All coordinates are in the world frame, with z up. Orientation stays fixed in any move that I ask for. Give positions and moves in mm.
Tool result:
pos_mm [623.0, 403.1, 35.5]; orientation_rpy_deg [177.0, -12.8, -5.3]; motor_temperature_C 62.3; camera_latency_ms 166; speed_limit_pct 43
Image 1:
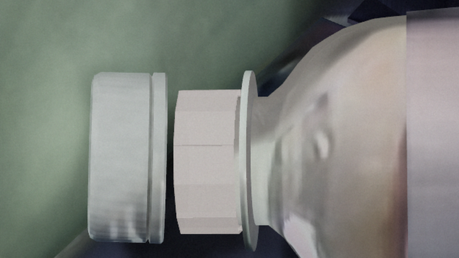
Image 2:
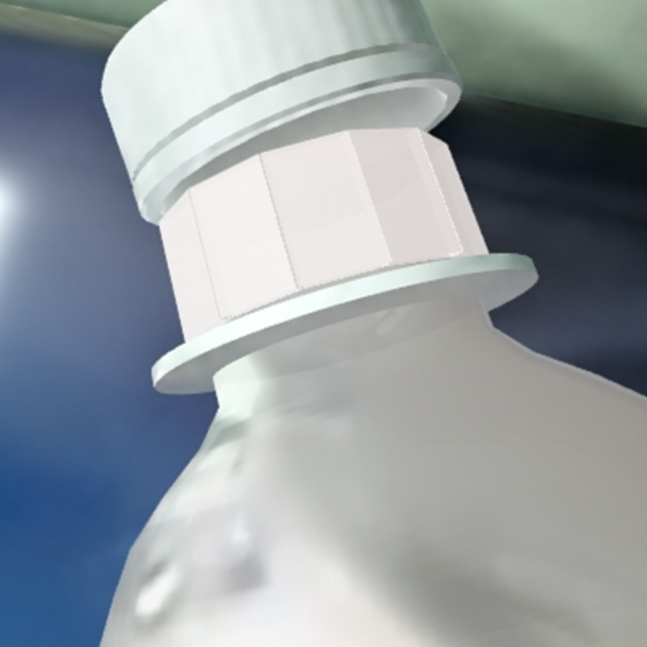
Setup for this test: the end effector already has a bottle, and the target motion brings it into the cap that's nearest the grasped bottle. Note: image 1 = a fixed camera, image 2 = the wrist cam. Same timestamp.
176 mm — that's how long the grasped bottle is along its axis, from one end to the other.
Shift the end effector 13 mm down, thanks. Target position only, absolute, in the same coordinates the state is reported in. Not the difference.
[623.0, 403.1, 22.5]
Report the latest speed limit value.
43%
